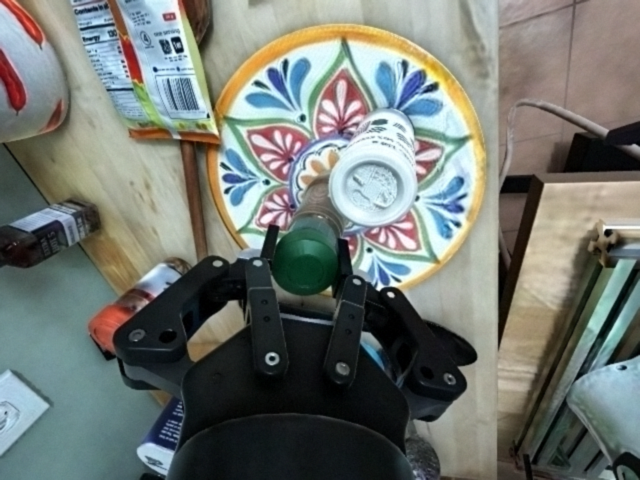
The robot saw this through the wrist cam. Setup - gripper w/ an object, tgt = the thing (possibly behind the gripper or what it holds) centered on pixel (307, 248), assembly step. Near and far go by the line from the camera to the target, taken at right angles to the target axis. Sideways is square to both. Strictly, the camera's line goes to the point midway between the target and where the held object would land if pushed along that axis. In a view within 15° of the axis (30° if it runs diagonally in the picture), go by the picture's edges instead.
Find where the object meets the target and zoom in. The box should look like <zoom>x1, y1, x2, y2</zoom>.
<zoom>250, 180, 360, 290</zoom>
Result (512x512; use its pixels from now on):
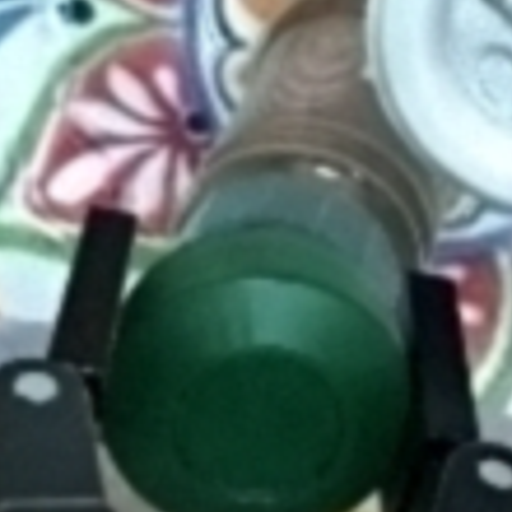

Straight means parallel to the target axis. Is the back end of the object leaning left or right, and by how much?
Right, 12.8°

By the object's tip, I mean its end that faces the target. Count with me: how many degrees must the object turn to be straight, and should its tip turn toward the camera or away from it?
8.2 degrees, toward the camera.

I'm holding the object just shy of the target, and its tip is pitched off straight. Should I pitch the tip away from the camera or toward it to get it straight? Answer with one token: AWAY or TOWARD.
TOWARD

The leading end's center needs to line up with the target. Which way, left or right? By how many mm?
0 mm
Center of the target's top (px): [268, 320]
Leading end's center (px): [256, 355]
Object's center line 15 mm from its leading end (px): [257, 415]
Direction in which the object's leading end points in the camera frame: [-0.06, -0.47, 0.88]
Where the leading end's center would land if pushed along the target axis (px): [271, 320]
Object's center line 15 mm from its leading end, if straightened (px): [228, 418]
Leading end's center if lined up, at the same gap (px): [253, 354]
